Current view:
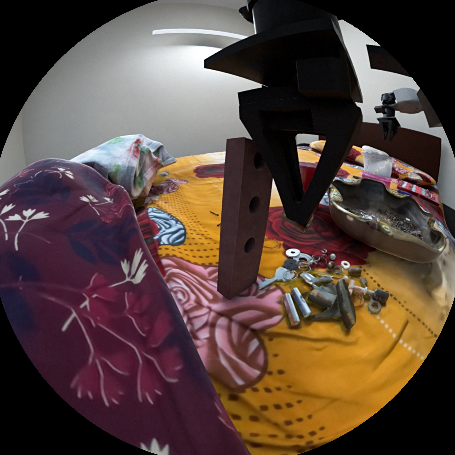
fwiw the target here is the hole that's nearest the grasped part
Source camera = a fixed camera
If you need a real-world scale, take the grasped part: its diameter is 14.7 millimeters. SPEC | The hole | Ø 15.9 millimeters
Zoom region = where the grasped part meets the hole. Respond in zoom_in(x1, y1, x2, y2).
zoom_in(230, 150, 330, 250)
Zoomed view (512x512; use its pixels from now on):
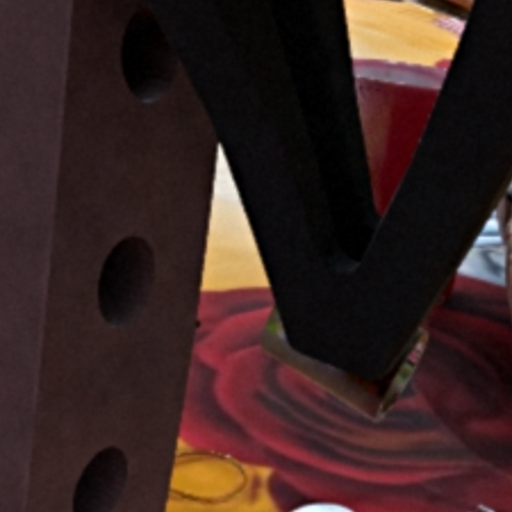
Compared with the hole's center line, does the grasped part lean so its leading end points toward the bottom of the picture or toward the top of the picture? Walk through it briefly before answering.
Leading end at (288, 309)
10 mm back along its center line: (345, 342)
If it were straight, that would be at (349, 326)
The difference has a component of 16.7 px toward the bottom of the picture
At about 6.95 px/mm, that's 16.7 / 6.95 = 2.4 mm
Its rear end leans asin(2.4 / 10) = 14° that way, so its leading end points toward the top of the picture
So: Up
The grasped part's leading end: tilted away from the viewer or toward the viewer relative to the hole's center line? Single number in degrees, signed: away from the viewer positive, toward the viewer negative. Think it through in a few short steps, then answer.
If it were straight, the grasped part would be seen about 66° from end-on
It's seen about 73° from end-on
Its rear end leans 73 - 66 = 7° away from the viewer, so its leading end points toward the viewer
So: -7
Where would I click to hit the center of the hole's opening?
(127, 282)
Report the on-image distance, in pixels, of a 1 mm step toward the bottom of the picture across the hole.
5.9
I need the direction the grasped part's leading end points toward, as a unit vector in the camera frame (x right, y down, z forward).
[-0.69, -0.52, 0.51]
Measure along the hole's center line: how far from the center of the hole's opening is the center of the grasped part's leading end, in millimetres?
30.2 mm
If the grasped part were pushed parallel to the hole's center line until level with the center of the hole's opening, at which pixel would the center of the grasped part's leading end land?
(128, 266)
